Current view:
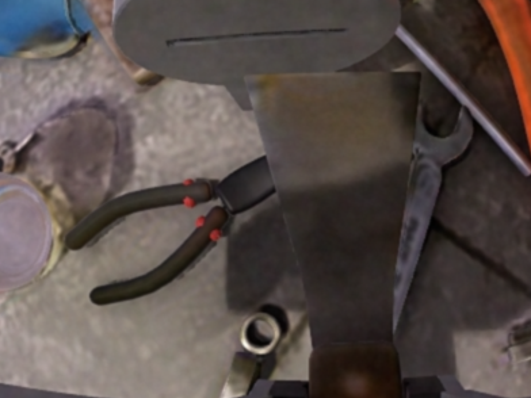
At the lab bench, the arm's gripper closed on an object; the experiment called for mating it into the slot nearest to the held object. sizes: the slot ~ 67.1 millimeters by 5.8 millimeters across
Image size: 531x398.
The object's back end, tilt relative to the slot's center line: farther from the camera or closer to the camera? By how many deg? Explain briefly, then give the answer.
If it were straight, the object would be seen about 69° from end-on
It's seen about 53° from end-on
Its back end leans 69 - 53 = 16° closer to the camera, so its leading end points farther from the camera
Answer: 16 degrees closer
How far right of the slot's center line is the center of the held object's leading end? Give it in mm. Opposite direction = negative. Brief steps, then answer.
Leading end at (333, 72), slot at (257, 36)
Gap along the axis ≈ 17.5 mm
Pushed straight in, it lands at (328, 28)
Its miss has a component of 72.1 px right
Scale that way ≈ 2.76 px/mm
Offset = 72.1 / 2.76 = 26.1 mm
Answer: 26.1
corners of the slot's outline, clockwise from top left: (165, 40), (349, 28), (347, 35), (168, 47)
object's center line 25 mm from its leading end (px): (338, 133)
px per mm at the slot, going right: 2.7
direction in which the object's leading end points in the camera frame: [-0.04, -0.91, 0.42]
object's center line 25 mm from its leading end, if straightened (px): (340, 141)
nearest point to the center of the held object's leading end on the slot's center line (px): (259, 80)
